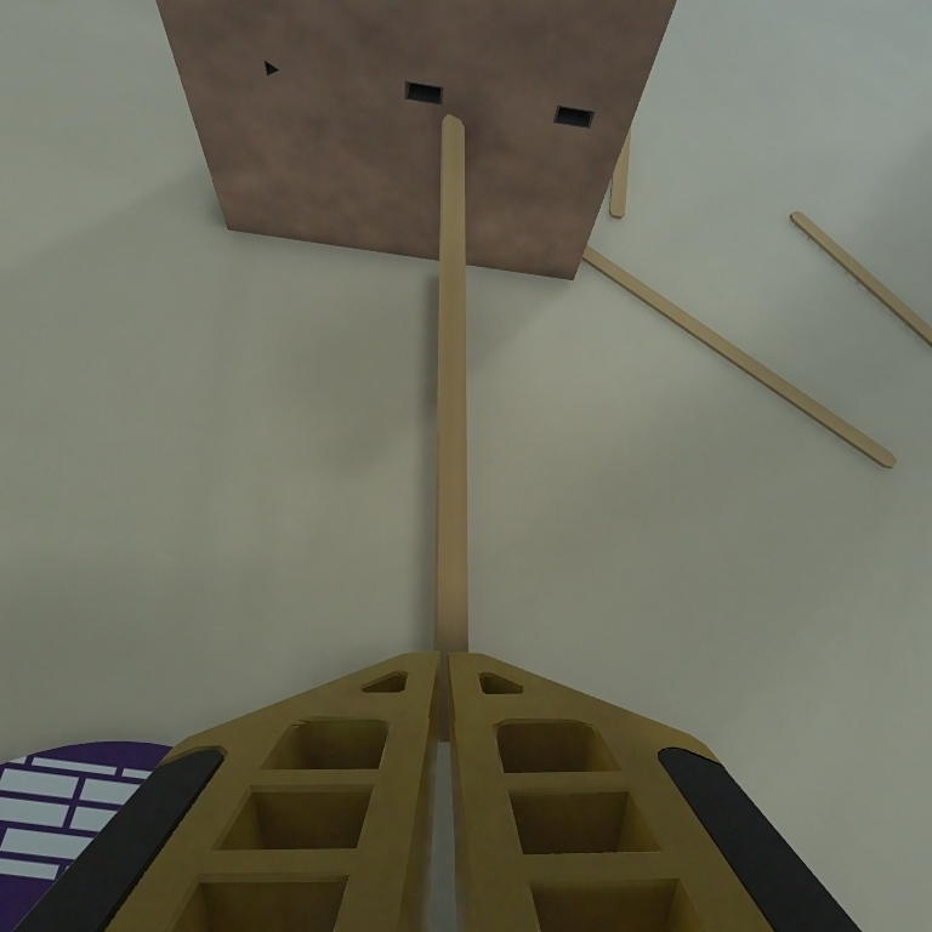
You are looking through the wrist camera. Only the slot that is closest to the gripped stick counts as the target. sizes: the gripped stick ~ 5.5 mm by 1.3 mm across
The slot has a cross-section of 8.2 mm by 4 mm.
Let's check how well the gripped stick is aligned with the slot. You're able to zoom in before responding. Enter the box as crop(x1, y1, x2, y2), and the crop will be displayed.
crop(390, 60, 540, 210)
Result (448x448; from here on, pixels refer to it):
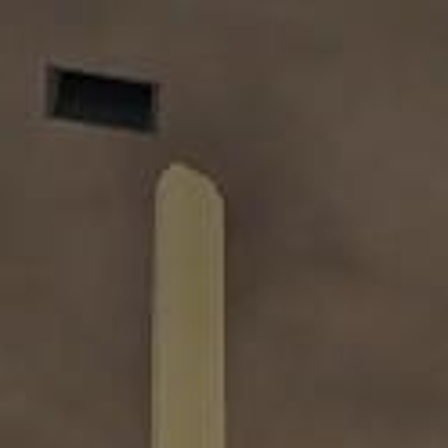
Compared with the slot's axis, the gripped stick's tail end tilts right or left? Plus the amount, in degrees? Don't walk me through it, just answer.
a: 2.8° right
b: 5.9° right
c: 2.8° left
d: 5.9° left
b
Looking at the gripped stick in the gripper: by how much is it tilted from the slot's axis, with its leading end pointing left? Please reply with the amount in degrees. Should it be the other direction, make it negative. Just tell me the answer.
5.9
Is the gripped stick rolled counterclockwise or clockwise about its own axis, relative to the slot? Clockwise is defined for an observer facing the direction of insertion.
clockwise
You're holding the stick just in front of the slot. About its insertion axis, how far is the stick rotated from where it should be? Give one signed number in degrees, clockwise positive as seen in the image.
+21.2°
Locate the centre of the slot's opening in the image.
[102, 100]
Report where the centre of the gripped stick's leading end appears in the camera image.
[189, 177]
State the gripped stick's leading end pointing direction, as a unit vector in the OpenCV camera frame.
[-0.01, -0.91, 0.42]
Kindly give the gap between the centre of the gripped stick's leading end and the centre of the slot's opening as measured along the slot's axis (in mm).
9 mm
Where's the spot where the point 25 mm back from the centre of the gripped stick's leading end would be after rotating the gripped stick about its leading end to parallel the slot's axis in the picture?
[155, 392]
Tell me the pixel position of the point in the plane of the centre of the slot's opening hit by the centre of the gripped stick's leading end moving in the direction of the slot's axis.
[199, 110]
